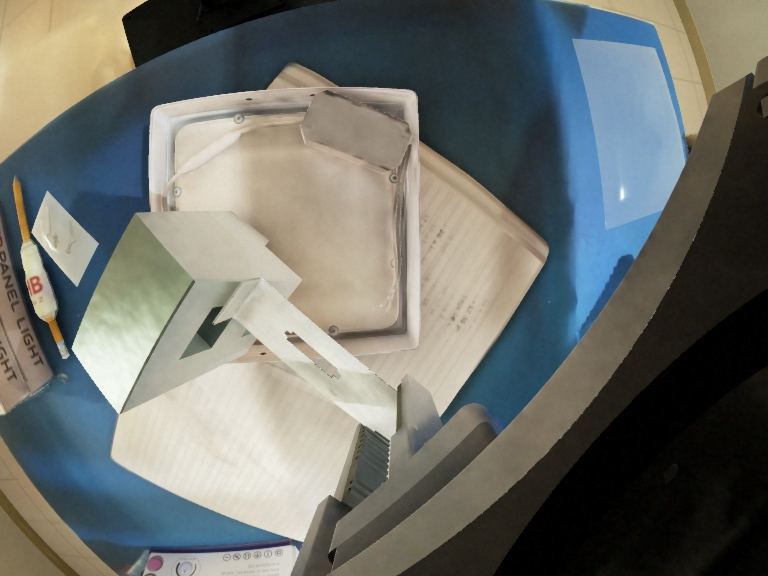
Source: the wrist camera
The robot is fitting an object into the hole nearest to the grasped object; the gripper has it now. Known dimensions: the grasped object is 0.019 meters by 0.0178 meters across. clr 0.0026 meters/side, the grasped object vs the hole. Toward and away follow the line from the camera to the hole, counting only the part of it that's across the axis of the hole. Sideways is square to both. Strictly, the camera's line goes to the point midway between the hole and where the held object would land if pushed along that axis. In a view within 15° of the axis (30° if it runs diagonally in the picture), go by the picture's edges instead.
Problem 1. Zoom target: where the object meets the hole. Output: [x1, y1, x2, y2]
[200, 160, 440, 400]
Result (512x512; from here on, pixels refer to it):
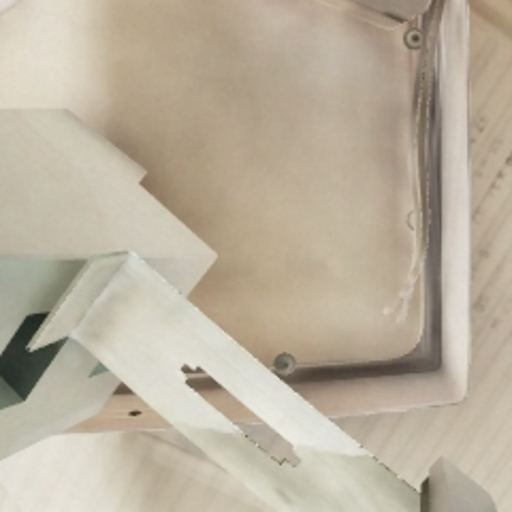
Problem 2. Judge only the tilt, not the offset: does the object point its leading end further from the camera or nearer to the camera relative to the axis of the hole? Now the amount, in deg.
nearer, 5 degrees
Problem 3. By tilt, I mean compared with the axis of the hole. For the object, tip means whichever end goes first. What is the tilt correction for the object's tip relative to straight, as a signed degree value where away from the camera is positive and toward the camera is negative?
+5°
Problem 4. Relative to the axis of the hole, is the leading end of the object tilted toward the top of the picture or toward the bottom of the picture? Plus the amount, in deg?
down, 1 degree
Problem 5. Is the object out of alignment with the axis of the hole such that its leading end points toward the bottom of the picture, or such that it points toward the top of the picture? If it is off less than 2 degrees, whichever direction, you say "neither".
neither
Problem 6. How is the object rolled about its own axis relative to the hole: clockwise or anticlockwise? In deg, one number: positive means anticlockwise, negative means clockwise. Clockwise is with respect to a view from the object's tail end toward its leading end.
1
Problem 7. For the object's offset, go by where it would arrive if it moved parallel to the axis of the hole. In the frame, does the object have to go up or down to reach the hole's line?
It has to go down in the frame.
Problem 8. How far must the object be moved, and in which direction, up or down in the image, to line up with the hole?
14.5 mm down
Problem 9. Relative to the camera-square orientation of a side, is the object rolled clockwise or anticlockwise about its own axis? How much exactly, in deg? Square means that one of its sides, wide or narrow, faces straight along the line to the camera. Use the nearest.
anticlockwise, 21 degrees
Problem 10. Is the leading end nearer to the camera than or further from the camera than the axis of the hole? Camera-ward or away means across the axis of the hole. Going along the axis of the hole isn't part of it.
nearer
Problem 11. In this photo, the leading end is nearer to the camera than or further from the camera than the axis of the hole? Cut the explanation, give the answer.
nearer
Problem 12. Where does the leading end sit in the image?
[79, 297]
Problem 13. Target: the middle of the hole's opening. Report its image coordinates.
[25, 363]
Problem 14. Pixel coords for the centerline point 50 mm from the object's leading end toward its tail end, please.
[312, 496]
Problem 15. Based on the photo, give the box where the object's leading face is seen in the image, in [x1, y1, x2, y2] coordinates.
[24, 249, 130, 349]
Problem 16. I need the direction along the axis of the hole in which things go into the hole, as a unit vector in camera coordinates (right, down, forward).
[-0.76, -0.65, 0.02]
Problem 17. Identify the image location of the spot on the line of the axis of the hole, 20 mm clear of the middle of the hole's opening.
[107, 444]
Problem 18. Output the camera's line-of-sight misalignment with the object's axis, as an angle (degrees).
76 degrees
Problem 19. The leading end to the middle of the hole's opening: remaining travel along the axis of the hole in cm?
0.12 cm
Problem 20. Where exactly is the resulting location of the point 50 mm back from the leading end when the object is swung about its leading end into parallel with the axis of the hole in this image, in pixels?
[310, 503]
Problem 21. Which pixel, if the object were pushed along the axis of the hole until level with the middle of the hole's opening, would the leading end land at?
[74, 292]
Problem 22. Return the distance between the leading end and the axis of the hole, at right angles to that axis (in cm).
1.59 cm
